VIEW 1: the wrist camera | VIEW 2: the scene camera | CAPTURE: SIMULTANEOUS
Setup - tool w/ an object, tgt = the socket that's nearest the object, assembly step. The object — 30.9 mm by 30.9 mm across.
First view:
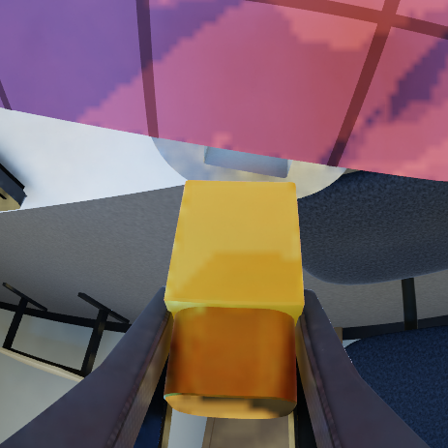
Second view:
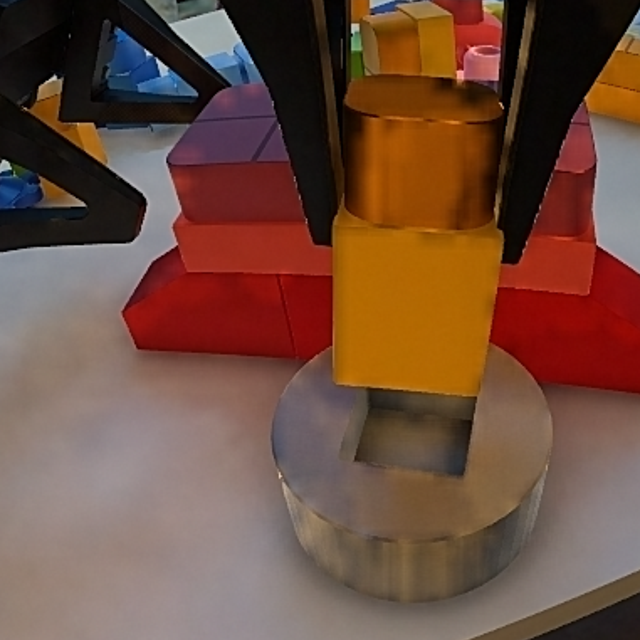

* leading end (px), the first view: [240, 215]
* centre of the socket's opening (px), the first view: [250, 143]
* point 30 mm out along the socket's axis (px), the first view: [237, 217]
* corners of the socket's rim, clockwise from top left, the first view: [207, 101], [306, 119], [286, 178], [203, 163]
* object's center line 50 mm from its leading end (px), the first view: [232, 377]
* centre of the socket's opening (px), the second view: [411, 419]
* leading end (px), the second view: [408, 346]
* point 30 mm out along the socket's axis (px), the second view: [406, 332]
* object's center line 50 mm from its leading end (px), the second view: [422, 135]
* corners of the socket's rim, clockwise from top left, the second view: [364, 368], [479, 381], [463, 477], [336, 459]
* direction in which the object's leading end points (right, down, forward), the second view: [0.07, 0.67, 0.74]
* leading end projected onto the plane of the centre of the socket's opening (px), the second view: [412, 425]
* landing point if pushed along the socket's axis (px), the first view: [251, 148]

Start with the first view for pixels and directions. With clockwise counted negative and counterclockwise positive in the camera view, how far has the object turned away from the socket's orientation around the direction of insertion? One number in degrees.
+8°

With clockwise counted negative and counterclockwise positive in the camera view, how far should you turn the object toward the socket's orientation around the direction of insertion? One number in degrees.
-8°

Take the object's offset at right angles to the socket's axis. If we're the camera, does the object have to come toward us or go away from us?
toward us

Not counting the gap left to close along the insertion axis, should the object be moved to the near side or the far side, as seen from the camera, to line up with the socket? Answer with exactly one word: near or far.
near

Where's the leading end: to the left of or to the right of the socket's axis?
right

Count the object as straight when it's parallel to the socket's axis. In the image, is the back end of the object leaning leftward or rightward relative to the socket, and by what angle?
Rightward, 5°

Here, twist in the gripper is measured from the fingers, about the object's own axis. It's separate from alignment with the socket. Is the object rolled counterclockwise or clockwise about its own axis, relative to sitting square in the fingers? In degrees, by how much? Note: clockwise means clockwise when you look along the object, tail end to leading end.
counterclockwise, 2°

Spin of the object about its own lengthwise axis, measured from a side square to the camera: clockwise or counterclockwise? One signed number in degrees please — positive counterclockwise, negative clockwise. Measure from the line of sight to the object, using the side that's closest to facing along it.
2

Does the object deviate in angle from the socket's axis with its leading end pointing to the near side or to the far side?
far side

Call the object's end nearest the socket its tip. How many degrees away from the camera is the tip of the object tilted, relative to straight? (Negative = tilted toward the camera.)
7°
